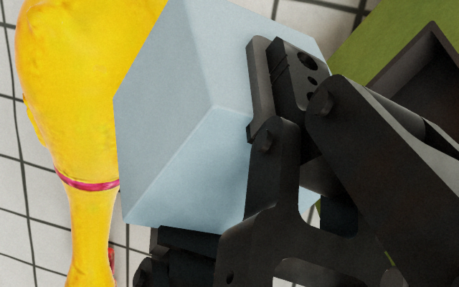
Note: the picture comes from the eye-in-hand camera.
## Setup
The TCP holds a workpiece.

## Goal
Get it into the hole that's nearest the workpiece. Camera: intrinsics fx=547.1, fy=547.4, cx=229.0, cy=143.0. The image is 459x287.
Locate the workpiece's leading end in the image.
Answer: [291, 141]
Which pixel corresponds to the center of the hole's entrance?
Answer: [405, 136]
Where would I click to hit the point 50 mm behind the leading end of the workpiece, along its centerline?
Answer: [152, 101]
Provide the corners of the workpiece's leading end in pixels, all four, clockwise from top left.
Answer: [315, 35], [373, 153], [267, 249], [233, 132]
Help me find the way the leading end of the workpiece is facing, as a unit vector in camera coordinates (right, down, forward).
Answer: [0.82, 0.21, 0.53]
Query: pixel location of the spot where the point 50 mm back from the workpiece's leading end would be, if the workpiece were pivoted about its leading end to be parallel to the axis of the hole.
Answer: [152, 98]
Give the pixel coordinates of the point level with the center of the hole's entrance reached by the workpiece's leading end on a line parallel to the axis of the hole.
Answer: [352, 159]
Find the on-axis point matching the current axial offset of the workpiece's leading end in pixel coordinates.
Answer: [343, 114]
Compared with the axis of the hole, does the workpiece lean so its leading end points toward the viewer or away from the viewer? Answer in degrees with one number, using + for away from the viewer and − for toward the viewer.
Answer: 0.6
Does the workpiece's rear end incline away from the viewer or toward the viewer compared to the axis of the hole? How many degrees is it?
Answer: toward, 0.6°
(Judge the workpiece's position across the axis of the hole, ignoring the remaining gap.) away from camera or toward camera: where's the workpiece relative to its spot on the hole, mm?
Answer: away from camera, 18.9 mm
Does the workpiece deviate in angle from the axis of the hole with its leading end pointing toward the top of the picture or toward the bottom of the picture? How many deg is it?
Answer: up, 1.0°
